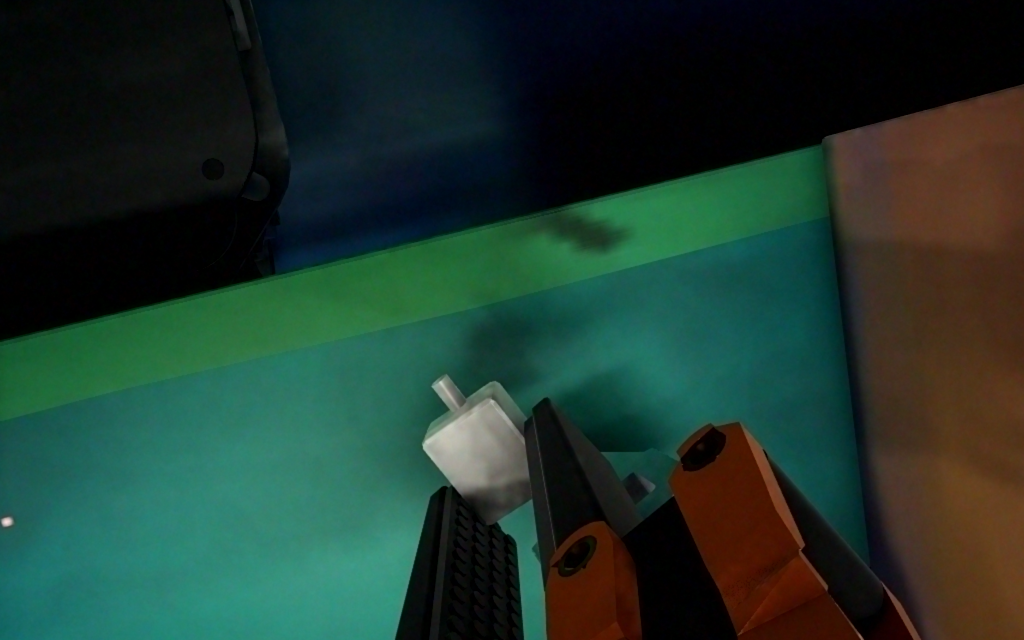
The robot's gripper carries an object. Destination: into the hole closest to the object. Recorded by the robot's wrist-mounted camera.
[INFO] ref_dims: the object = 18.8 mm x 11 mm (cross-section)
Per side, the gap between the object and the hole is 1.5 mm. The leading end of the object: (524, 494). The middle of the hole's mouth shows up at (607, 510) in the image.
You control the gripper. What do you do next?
Turn the object 19° counterclockwise, as seen from its back end. Shift the object 12 mm right. Then push it straight in.

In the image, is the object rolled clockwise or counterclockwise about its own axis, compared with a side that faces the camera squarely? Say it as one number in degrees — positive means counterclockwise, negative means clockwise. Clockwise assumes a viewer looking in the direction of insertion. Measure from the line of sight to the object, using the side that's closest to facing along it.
-19

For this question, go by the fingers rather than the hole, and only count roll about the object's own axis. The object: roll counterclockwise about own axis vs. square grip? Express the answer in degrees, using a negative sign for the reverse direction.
-5
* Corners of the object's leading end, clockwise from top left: (491, 504), (560, 459), (560, 483), (486, 530)
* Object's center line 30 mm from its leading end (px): (437, 385)
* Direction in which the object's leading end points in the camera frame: [0.60, 0.78, 0.17]

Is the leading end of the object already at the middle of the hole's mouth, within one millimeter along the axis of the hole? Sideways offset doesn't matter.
No
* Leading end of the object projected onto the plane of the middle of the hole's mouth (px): (565, 546)
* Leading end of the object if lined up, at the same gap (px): (567, 457)
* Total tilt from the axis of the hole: 1°
